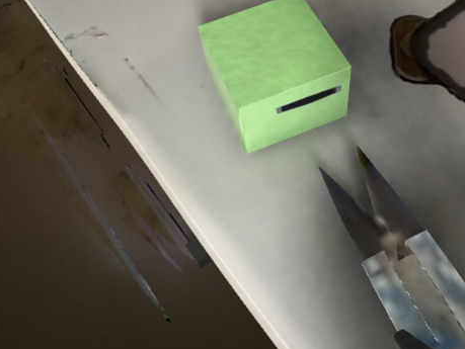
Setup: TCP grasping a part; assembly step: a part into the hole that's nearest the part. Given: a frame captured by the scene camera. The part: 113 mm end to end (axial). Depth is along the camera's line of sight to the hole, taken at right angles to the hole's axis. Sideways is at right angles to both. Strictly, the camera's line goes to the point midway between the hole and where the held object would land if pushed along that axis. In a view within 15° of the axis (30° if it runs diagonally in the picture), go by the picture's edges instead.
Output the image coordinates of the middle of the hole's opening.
(309, 100)

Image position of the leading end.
(337, 155)

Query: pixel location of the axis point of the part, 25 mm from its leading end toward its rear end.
(371, 209)

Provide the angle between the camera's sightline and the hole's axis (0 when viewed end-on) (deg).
57

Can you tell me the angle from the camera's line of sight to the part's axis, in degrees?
61

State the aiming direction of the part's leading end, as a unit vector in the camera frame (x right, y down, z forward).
[-0.35, -0.70, 0.62]

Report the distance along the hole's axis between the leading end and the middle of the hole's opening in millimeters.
24.5 mm

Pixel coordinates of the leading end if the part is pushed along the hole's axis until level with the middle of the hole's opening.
(309, 107)

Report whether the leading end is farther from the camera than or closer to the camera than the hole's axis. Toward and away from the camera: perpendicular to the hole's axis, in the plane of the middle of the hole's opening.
Farther

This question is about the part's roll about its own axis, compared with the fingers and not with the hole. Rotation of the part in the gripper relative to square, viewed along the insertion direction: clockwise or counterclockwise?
Counterclockwise

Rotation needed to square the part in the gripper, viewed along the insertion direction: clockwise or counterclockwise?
Clockwise

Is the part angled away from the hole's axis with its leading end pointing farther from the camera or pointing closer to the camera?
Farther

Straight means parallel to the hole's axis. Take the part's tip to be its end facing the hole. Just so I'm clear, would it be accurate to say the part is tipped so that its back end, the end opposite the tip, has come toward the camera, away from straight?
Yes

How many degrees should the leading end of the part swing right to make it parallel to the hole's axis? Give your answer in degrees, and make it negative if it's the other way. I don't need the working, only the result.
1

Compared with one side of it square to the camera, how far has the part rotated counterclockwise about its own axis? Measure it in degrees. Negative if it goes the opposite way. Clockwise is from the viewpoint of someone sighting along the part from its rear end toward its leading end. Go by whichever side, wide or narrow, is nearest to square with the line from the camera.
-5
